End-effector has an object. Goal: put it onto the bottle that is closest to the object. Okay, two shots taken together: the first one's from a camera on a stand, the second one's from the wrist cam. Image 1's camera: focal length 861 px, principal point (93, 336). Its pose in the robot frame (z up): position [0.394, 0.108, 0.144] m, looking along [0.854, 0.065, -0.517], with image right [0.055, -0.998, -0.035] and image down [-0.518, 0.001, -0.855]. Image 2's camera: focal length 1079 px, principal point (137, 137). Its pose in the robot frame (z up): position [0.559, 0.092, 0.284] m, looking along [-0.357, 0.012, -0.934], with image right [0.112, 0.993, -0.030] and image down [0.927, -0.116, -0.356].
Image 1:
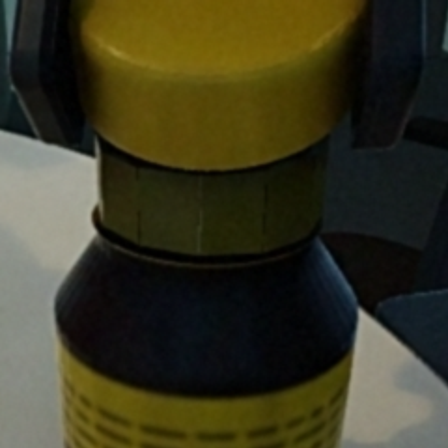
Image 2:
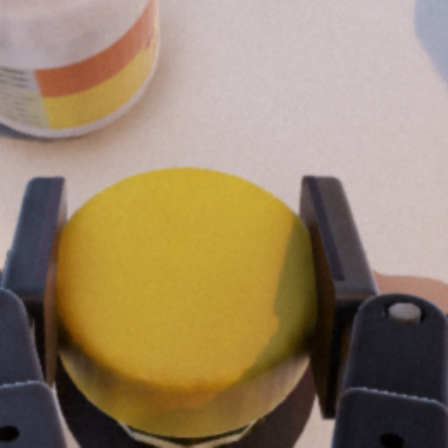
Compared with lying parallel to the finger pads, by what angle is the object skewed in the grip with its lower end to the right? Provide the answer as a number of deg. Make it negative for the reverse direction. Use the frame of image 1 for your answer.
0
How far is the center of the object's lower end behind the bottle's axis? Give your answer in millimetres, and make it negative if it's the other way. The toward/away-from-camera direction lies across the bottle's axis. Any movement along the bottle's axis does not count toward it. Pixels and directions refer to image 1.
0
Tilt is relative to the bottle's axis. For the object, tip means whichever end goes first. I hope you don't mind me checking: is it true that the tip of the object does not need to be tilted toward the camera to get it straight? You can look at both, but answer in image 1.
No
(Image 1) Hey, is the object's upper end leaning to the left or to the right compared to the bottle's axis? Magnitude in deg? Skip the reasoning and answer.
2° left
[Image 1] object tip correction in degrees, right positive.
-2
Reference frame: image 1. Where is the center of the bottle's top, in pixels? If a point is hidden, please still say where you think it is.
(209, 132)
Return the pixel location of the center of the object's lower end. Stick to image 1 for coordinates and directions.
(216, 79)
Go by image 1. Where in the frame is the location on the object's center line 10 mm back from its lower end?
(215, 21)
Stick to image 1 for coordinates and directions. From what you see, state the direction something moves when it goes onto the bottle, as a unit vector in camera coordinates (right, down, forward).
[0.03, 0.86, 0.52]
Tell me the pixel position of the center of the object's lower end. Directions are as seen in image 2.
(183, 324)
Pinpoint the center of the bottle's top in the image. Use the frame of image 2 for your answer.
(187, 335)
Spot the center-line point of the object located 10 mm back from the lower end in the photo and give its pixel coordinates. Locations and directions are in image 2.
(185, 287)
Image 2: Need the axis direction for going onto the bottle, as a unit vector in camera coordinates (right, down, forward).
[0.03, 0.36, 0.93]
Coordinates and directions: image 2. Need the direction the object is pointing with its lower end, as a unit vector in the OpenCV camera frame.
[0.00, 0.69, 0.72]
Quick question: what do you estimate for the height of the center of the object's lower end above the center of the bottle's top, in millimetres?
8
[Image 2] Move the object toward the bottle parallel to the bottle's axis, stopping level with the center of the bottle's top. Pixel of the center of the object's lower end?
(183, 333)
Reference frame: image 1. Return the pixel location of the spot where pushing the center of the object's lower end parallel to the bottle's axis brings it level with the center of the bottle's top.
(213, 133)
